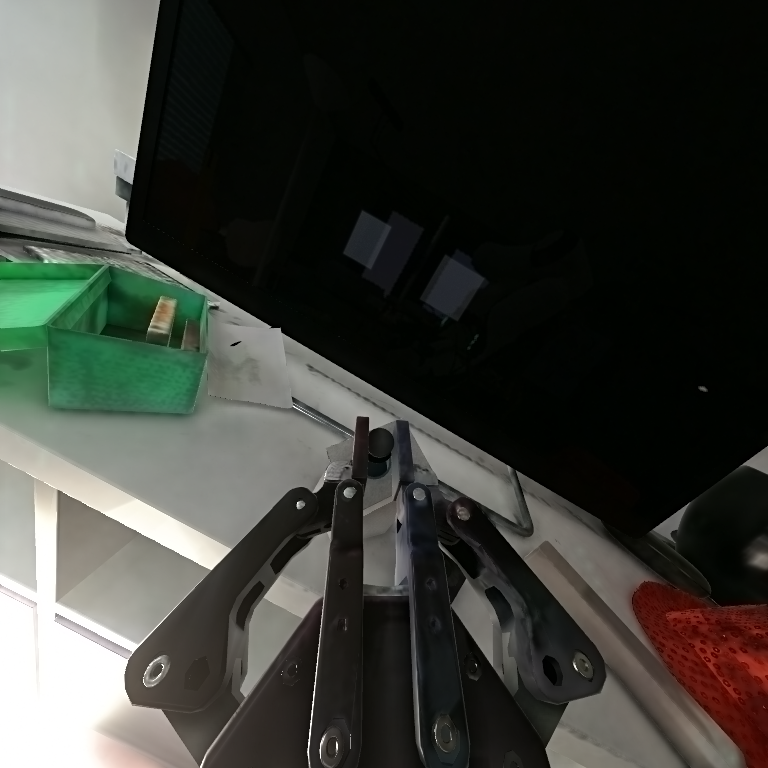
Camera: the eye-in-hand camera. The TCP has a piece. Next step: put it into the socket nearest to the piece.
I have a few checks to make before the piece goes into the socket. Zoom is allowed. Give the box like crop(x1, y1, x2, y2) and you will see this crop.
crop(330, 390, 430, 490)
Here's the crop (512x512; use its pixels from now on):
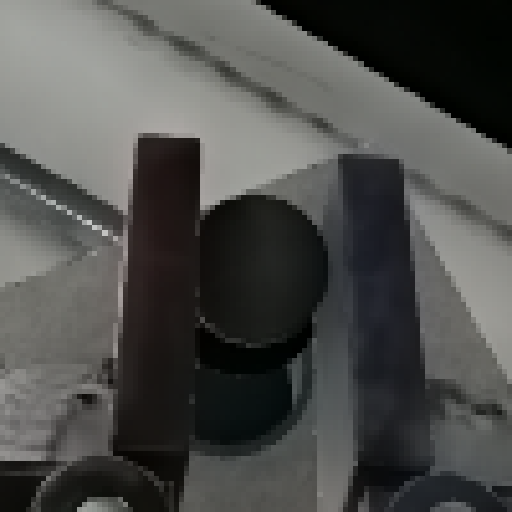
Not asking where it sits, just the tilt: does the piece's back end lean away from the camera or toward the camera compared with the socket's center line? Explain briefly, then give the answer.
If it were straight, the piece would be seen about 21° from end-on
It's seen about 8° from end-on
Its back end leans 21 - 8 = 13° toward the camera, so its leading end points away from the camera
Final answer: Toward
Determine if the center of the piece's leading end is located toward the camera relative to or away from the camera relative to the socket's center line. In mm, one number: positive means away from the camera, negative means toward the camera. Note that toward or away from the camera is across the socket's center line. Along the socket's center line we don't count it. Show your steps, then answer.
Leading end at (244, 293), socket at (226, 365)
Gap along the axis ≈ 18.8 mm
Pushed straight in, it lands at (235, 342)
Its miss has a component of 24.1 px away from the camera
Scale that way ≈ 7.33 px/mm
Offset = 24.1 / 7.33 = 3.3 mm
Final answer: 3.3
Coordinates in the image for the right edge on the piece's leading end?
(323, 308)
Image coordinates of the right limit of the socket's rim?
(302, 380)
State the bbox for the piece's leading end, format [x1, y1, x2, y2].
[164, 213, 324, 377]
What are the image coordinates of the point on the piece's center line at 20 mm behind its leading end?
(255, 268)
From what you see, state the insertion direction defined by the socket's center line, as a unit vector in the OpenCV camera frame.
[-0.09, 0.57, 0.81]
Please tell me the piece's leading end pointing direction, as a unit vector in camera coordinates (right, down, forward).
[-0.09, 0.38, 0.92]
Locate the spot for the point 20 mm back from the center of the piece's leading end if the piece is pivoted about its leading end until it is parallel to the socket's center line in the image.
(256, 229)
